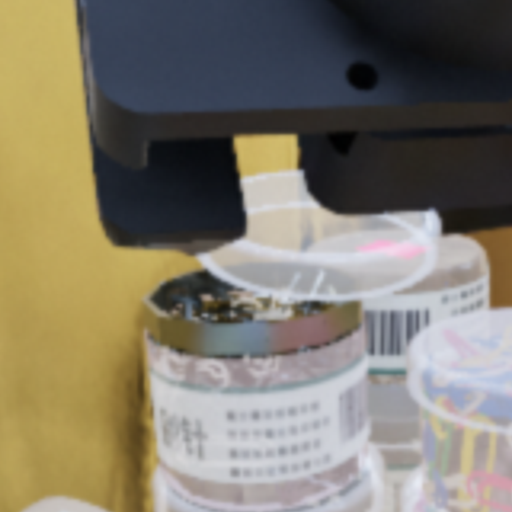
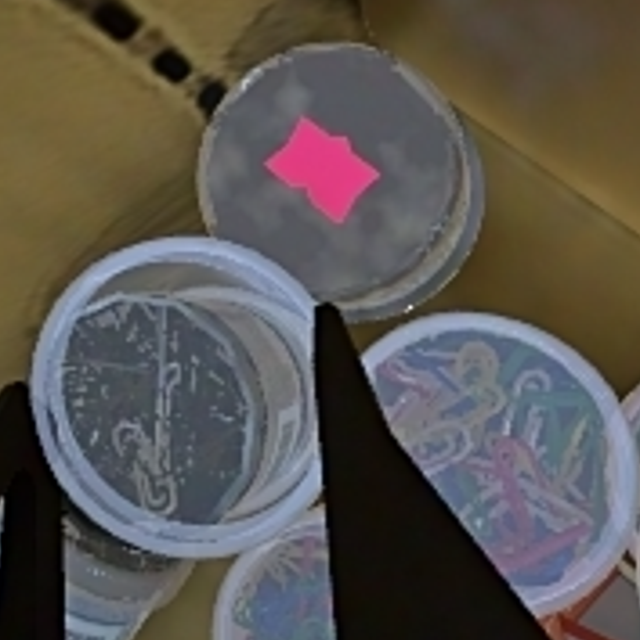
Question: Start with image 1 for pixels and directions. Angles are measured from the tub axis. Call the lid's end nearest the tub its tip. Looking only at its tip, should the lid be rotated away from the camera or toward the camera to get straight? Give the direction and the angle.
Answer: Toward the camera, 10°

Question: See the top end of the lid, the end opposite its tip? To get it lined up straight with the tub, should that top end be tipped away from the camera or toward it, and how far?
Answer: Away from the camera, 10 degrees.

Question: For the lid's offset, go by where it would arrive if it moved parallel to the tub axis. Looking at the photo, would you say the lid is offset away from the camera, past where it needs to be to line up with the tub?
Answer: Yes

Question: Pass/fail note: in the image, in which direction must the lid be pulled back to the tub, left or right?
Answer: Left

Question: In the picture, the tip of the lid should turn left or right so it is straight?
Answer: right

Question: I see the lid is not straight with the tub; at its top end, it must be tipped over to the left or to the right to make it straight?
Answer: It must be tipped to the left.

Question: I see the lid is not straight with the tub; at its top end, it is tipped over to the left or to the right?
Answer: It is tipped to the right.
